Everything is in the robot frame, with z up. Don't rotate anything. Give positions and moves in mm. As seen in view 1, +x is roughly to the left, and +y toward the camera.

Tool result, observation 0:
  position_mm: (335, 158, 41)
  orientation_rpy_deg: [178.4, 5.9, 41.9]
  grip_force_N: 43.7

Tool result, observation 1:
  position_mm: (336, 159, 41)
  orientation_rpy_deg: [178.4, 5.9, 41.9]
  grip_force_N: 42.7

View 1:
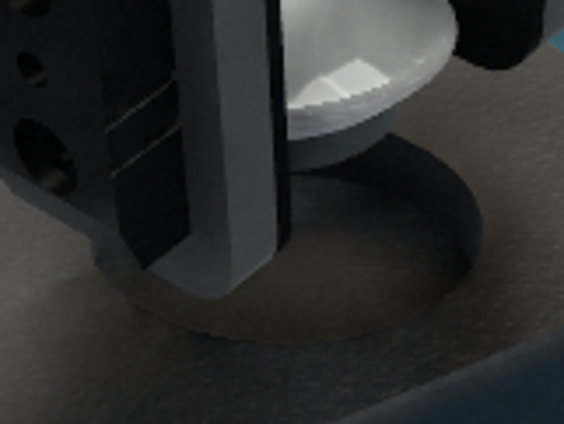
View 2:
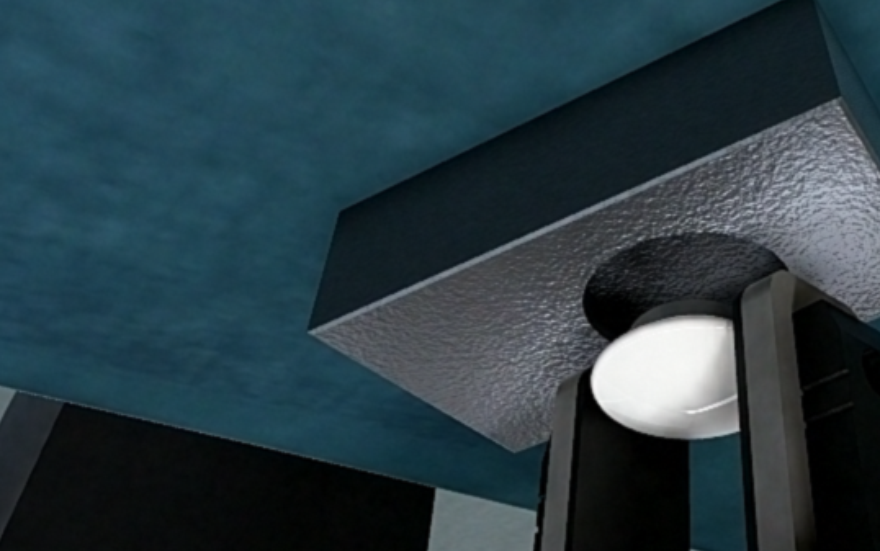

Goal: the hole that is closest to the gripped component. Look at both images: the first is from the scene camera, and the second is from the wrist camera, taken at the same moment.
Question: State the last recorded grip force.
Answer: 42.7 N

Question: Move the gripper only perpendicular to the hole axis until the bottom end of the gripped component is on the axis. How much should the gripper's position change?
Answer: (0, 3, 0)
